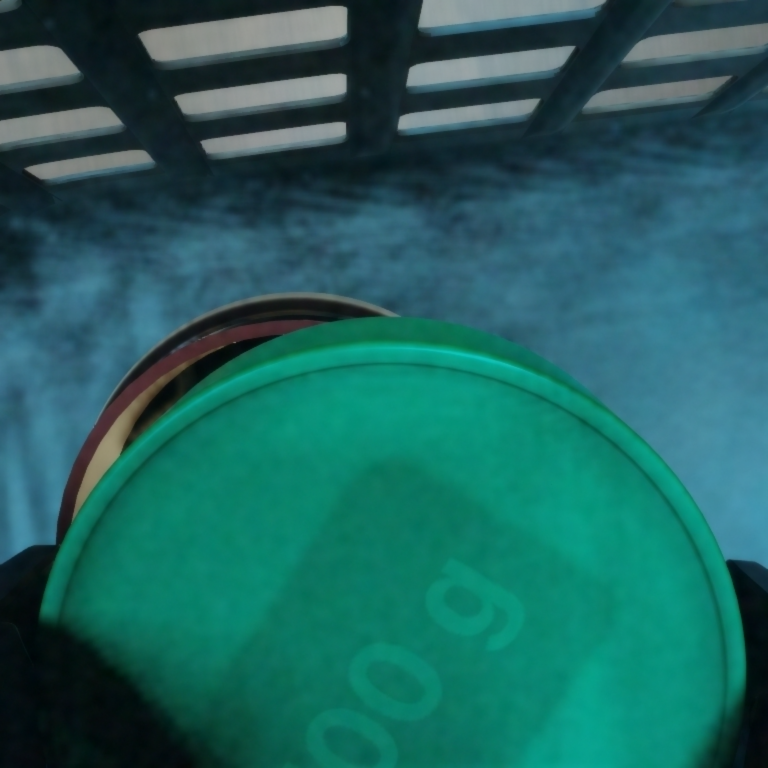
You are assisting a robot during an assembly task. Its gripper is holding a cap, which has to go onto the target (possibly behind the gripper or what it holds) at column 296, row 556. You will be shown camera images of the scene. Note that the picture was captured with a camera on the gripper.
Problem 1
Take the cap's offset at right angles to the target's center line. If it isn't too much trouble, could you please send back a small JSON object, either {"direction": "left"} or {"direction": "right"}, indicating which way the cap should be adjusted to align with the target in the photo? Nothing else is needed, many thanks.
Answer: {"direction": "left"}
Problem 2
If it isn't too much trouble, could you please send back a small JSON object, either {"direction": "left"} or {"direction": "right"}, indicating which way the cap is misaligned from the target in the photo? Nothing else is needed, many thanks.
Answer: {"direction": "right"}
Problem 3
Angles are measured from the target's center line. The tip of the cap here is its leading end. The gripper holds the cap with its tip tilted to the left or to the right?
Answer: The tip is tilted to the right.
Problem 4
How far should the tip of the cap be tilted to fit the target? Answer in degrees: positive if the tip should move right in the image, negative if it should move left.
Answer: -4°
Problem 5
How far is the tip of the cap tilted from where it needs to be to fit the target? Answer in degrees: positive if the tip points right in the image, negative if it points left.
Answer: +4°
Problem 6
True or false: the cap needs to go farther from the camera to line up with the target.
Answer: False
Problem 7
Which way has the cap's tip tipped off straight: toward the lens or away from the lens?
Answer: Toward the lens, by 4°.
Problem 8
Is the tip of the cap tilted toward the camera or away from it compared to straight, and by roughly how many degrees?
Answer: Toward the camera, 4°
